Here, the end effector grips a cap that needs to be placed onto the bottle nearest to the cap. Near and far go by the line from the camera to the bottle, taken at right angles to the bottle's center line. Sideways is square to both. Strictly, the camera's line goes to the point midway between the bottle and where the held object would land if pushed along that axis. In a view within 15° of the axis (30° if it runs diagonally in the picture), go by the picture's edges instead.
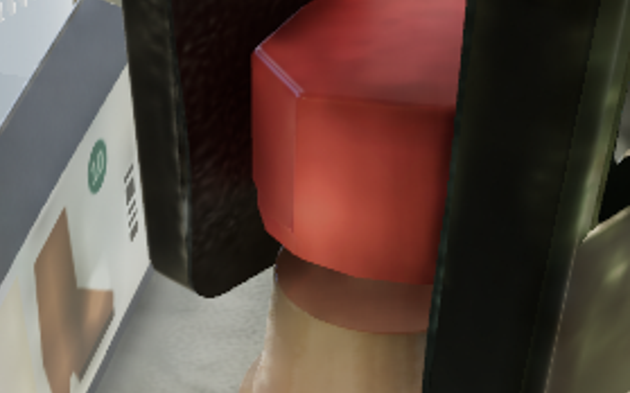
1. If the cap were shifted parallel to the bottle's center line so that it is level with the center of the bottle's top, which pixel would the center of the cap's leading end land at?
(416, 269)
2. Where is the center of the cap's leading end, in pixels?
(421, 198)
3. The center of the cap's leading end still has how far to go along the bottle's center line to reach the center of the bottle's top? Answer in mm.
7.7 mm
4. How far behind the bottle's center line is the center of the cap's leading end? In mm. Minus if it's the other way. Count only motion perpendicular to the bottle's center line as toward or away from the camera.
-0.6
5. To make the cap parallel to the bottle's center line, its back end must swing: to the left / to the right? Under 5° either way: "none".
none
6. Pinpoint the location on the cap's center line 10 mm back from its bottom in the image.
(433, 88)
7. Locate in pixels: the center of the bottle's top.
(388, 263)
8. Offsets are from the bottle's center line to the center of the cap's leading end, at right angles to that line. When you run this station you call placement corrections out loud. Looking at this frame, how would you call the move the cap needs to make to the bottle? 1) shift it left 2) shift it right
1
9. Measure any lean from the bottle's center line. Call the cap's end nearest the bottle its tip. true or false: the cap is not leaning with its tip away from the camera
true
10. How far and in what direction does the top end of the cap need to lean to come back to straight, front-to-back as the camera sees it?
5° toward the camera
